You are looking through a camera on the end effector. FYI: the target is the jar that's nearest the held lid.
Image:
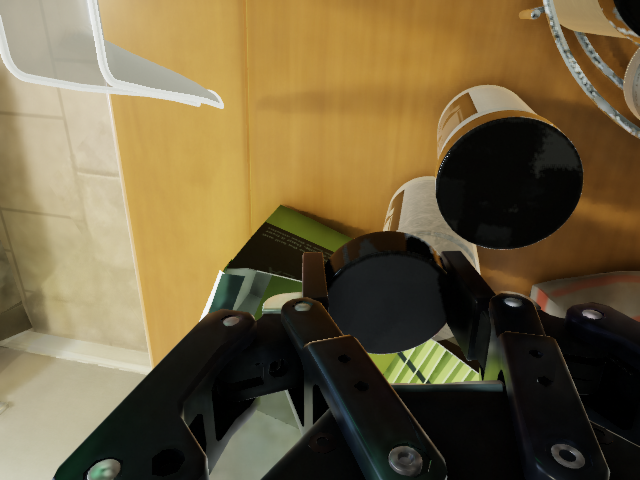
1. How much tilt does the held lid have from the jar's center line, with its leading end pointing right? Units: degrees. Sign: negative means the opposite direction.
-13
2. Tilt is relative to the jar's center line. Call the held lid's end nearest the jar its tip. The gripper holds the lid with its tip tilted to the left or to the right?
The tip is tilted to the left.
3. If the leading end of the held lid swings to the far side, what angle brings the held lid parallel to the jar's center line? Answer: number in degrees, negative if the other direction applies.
7
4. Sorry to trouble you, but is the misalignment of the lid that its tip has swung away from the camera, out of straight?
No
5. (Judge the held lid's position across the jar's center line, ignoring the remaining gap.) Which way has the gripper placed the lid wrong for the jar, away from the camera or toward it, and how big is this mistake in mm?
Toward the camera, 10 mm.
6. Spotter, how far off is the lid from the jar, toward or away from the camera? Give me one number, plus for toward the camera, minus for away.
+10 mm
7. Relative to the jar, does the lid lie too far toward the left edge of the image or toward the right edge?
It lies too far toward the left edge.
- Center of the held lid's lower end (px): (382, 284)
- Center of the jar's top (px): (426, 279)
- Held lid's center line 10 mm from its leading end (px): (386, 302)
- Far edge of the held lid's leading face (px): (377, 330)
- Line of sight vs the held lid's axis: 39 deg
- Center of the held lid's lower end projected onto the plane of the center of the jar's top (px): (388, 254)
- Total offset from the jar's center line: 1.9 cm
